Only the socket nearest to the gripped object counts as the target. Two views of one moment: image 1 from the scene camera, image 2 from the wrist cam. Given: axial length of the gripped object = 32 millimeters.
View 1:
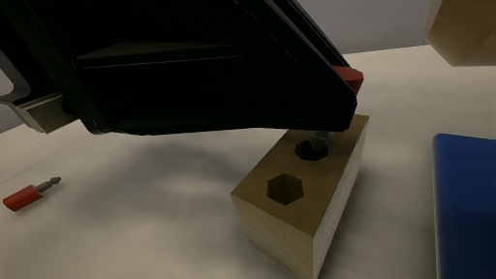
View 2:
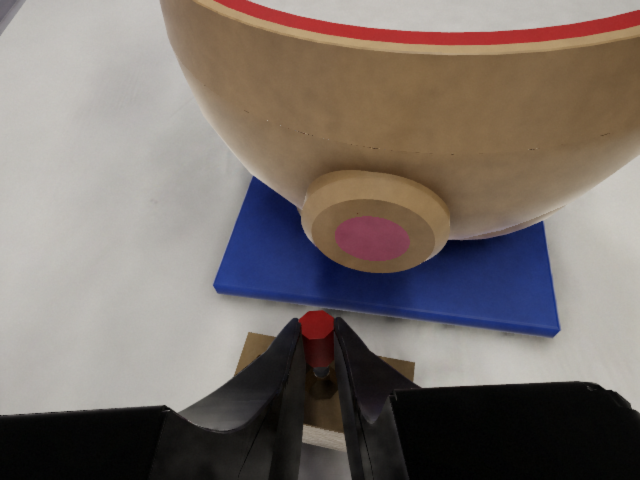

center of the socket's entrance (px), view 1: (311, 149)
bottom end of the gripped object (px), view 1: (315, 149)
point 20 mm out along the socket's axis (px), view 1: (310, 106)
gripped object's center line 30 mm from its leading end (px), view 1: (340, 76)
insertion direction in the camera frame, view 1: [0.20, 0.81, 0.56]
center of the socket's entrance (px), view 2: (322, 381)
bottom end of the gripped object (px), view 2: (322, 376)
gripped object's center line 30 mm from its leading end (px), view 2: (316, 326)
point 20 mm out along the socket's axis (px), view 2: (318, 363)
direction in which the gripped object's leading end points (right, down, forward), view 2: [0.07, 0.76, 0.65]
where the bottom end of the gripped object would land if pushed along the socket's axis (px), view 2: (322, 376)
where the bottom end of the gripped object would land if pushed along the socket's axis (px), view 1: (315, 150)
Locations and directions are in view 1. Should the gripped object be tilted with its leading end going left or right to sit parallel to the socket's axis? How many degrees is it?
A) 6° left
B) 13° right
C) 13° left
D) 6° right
B
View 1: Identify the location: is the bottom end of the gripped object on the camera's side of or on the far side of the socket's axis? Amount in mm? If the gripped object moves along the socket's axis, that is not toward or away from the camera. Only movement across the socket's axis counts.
camera's side, 0.4 mm
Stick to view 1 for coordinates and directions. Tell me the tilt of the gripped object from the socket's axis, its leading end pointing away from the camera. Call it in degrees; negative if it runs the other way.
2
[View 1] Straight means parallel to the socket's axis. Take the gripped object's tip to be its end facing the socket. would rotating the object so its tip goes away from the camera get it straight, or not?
no
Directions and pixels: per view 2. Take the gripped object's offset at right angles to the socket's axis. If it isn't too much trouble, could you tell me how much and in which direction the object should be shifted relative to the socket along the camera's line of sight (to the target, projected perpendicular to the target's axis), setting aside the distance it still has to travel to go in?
1.8 mm toward the camera
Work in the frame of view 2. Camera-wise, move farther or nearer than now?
Nearer
